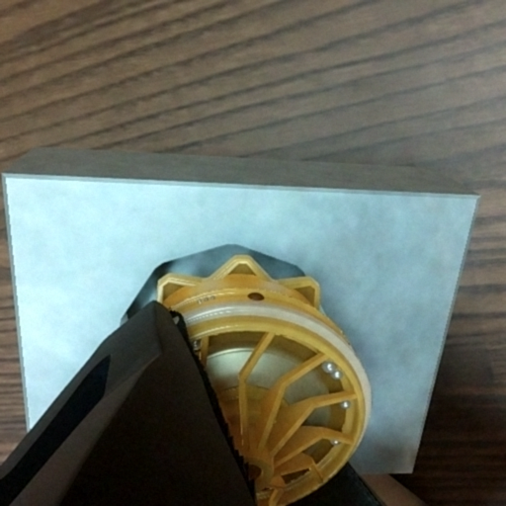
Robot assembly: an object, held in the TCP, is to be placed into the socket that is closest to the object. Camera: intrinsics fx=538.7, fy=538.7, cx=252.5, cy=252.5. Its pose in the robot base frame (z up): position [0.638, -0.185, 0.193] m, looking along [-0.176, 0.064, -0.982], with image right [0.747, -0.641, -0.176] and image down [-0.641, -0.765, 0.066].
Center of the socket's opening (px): (226, 340)
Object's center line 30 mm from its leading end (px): (243, 449)
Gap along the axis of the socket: 7.9 mm

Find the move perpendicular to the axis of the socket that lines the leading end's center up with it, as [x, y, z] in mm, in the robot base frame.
[-2.3, -0.5, -0.2]
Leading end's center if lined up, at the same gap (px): (228, 359)
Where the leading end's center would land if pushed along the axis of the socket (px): (231, 333)

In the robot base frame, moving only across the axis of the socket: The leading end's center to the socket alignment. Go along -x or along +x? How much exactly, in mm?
-x, 2.3 mm
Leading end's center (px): (234, 351)

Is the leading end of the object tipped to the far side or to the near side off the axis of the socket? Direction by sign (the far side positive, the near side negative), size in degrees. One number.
-2

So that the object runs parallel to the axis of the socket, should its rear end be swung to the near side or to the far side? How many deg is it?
Near side, 2°

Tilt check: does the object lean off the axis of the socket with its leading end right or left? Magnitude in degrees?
Right, 2°

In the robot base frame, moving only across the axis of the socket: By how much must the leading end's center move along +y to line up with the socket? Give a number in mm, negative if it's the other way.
-0.5
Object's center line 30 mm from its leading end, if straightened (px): (248, 443)

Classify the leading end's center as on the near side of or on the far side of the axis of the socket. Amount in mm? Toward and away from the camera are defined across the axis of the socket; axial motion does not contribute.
Near side, 1.8 mm

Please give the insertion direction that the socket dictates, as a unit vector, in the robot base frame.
[0.00, 0.43, -0.90]
